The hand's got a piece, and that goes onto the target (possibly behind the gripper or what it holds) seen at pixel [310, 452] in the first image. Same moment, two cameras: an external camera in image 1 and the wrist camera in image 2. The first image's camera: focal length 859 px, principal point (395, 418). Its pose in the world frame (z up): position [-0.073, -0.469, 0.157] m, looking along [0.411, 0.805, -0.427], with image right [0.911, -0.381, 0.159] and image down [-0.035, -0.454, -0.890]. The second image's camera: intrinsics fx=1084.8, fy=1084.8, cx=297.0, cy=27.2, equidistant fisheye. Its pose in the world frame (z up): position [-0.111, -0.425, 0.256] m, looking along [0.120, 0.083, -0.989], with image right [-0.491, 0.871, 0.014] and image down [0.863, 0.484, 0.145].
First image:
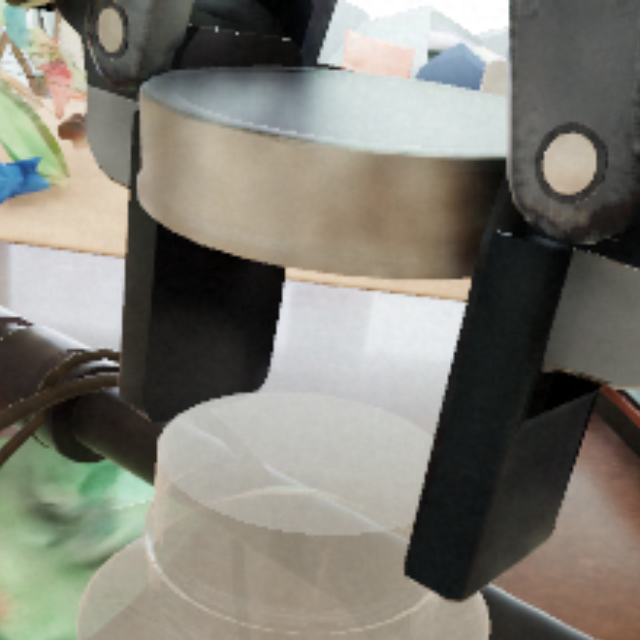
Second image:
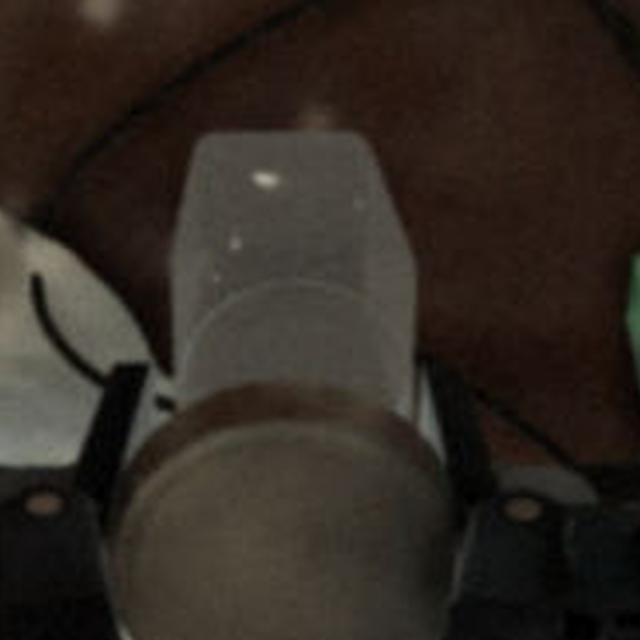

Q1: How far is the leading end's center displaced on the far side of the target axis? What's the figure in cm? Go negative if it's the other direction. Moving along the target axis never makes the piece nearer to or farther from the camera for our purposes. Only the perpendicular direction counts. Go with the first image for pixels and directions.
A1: -0.12

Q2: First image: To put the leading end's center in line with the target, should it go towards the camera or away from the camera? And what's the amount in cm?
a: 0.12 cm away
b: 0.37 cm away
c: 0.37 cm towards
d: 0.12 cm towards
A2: a

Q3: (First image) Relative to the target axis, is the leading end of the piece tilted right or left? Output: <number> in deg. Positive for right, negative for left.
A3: 3

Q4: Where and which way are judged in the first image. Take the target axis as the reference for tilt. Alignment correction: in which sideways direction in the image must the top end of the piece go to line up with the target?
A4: Right

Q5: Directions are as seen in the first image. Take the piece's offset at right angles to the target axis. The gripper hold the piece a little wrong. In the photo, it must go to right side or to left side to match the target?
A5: Left side

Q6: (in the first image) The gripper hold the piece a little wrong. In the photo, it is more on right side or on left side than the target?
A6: Right side

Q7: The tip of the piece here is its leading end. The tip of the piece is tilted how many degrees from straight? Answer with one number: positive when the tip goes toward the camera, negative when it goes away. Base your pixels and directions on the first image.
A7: -3°
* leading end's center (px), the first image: (359, 206)
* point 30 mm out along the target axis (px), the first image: (342, 209)
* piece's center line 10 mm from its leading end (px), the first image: (368, 109)
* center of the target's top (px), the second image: (298, 421)
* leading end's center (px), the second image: (285, 535)
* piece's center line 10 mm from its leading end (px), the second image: (285, 576)
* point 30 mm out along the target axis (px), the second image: (301, 531)
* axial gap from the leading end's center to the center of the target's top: 3.08 cm
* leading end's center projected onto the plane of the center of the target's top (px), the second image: (284, 422)
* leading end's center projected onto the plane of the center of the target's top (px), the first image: (323, 458)

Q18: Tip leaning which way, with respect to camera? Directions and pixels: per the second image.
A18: Away from the camera.

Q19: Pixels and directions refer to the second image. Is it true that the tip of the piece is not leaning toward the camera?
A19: Yes
